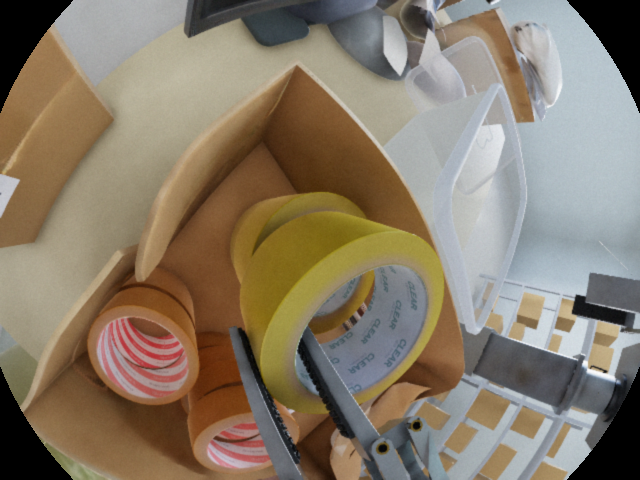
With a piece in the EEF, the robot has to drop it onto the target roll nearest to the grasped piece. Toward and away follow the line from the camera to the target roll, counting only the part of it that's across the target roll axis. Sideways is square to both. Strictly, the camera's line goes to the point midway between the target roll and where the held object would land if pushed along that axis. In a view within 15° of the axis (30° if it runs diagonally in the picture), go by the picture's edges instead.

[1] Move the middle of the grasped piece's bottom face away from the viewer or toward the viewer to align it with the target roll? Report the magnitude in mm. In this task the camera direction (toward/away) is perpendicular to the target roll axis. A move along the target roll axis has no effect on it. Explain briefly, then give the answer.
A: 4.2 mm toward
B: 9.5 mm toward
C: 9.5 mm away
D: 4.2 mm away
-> Leading end at (322, 293), target roll at (323, 267)
Gap along the axis ≈ 18.5 mm
Pushed straight on, it lands at (309, 285)
Its miss has a component of 4.4 px toward the viewer
Scale that way ≈ 1.05 px/mm
Offset = 4.4 / 1.05 = 4.2 mm
Answer: D

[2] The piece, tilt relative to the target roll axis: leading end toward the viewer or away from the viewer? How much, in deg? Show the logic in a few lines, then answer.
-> Leading end at (322, 293)
50 mm back along its center line: (361, 330)
If it were straight, that would be at (369, 319)
The difference has a component of 1.5 px toward the viewer
At about 1.16 px/mm, that's 1.5 / 1.16 = 1.3 mm
Its back end leans asin(1.3 / 50) = 1° that way, so its leading end points away from the viewer
Answer: 1° away

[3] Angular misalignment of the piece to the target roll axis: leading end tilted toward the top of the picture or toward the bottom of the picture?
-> Up

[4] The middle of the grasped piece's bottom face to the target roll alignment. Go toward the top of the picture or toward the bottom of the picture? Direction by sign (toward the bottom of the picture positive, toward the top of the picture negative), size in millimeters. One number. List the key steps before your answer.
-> Leading end at (322, 293), target roll at (323, 267)
Gap along the axis ≈ 18.5 mm
Pushed straight on, it lands at (309, 285)
Its miss has a component of 22.2 px toward the bottom of the picture
Scale that way ≈ 1.27 px/mm
Offset = 22.2 / 1.27 = 17.5 mm
Answer: -17.5

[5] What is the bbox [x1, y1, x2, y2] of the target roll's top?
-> [249, 192, 377, 335]

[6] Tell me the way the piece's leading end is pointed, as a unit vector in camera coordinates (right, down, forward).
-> [-0.42, -0.24, 0.87]

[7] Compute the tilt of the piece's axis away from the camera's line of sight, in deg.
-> 37

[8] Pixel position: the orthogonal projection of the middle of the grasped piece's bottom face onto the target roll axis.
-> (337, 273)
